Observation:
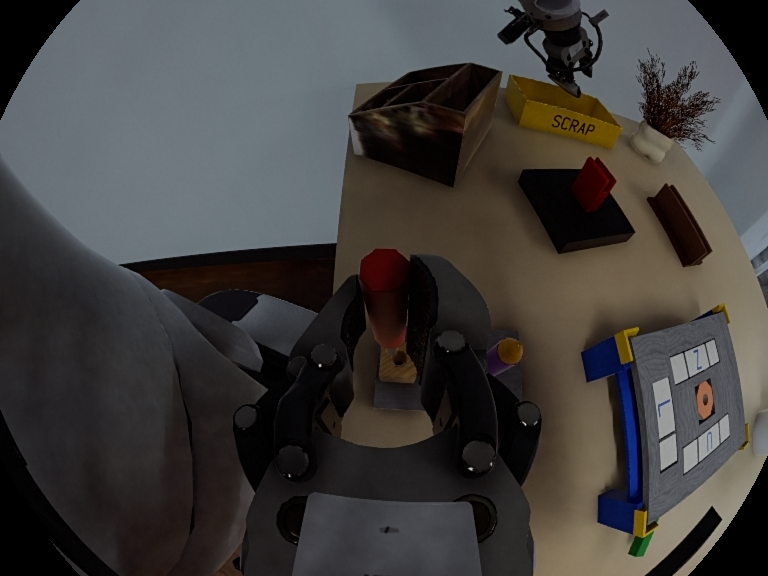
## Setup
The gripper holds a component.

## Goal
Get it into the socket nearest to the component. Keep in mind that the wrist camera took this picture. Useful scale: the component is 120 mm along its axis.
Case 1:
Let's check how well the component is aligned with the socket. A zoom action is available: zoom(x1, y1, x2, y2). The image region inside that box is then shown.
zoom(340, 320, 440, 420)
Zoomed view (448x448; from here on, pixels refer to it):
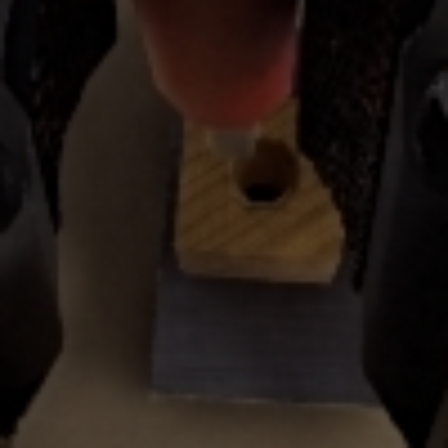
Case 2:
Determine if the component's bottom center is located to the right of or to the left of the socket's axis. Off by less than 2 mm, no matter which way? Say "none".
left
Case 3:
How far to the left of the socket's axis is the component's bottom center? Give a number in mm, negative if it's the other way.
5
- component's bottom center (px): (231, 135)
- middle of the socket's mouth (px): (263, 174)
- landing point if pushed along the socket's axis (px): (233, 166)
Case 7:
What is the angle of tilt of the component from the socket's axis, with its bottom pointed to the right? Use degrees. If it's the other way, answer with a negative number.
0
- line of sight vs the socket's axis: 12°
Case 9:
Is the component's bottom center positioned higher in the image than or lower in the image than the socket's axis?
higher
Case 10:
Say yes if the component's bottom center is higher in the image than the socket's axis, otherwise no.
yes
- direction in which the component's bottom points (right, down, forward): [0.05, 0.44, 0.90]
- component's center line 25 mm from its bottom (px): (228, 95)
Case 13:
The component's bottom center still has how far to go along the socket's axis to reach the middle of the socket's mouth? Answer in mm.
Hard to tell when looking along the axis: roughly 11 to 36 mm. A side view would help.
